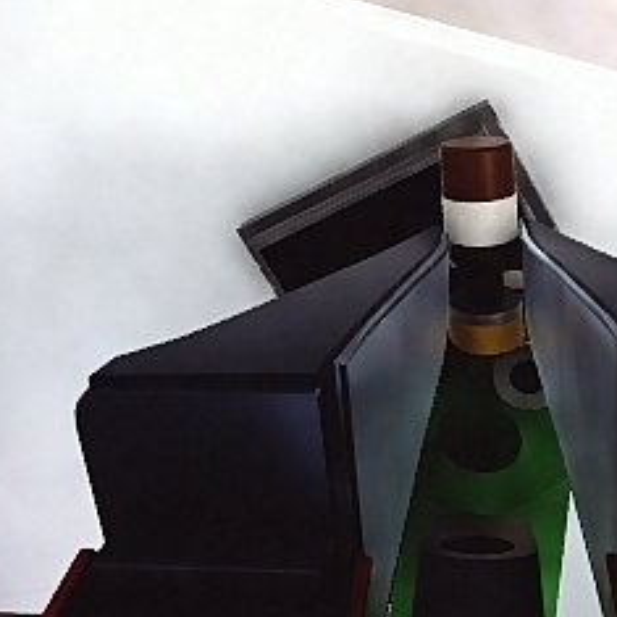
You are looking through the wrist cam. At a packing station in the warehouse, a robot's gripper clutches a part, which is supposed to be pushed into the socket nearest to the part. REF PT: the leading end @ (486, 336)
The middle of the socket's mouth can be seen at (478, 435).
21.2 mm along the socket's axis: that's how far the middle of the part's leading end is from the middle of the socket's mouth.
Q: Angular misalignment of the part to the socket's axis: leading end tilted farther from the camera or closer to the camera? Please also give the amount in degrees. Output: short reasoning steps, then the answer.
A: If it were straight, the part would be seen about 55° from end-on
It's seen about 64° from end-on
Its tail end leans 64 - 55 = 9° farther from the camera, so its leading end points closer to the camera
Answer: 9 degrees closer
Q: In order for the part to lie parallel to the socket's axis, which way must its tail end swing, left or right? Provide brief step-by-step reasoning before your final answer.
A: Leading end at (486, 336)
30 mm back along its center line: (479, 199)
If it were straight, that would be at (497, 208)
The difference has a component of 19.1 px left
At about 4.75 px/mm, that's 19.1 / 4.75 = 4.0 mm
Its tail end leans asin(4.0 / 30) = 8° that way, so its leading end points right
Answer: Right
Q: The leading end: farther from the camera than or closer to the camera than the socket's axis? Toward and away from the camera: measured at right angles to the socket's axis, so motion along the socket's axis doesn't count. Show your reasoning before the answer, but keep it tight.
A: Leading end at (486, 336), socket at (478, 435)
Gap along the axis ≈ 21.2 mm
Pushed straight in, it lands at (479, 420)
Its miss has a component of 14.4 px farther from the camera
Scale that way ≈ 3.53 px/mm
Offset = 14.4 / 3.53 = 4.1 mm
Answer: Farther
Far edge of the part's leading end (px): (488, 319)
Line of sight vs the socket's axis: 47 degrees
